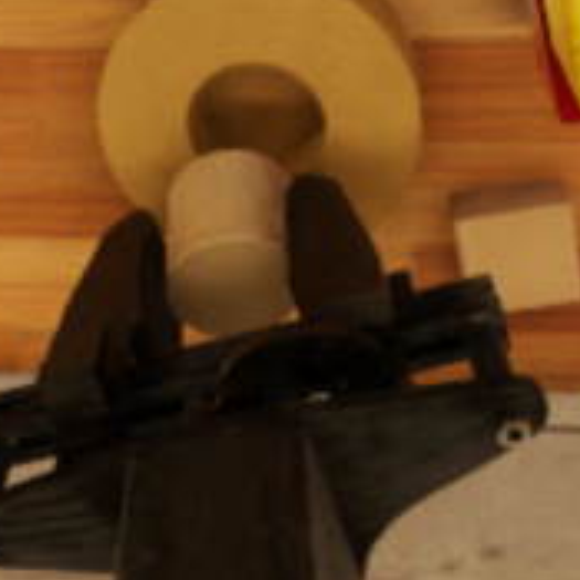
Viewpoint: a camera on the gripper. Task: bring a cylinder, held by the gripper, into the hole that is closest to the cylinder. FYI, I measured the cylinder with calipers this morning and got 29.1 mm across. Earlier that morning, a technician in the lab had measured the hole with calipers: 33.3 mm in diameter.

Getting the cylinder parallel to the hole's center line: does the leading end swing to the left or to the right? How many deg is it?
13° right
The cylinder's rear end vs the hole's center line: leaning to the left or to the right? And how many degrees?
13° right
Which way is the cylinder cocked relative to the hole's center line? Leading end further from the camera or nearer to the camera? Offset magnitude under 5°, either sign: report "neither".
nearer
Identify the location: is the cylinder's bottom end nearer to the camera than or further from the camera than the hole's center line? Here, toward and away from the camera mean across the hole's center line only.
further
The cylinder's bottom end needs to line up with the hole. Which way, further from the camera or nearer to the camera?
nearer
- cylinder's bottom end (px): (232, 197)
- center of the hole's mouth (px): (255, 127)
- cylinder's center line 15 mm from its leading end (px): (233, 242)
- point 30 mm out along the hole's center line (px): (236, 190)
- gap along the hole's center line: 8 mm
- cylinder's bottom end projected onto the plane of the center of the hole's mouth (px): (237, 179)
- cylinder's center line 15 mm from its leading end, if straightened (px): (221, 231)
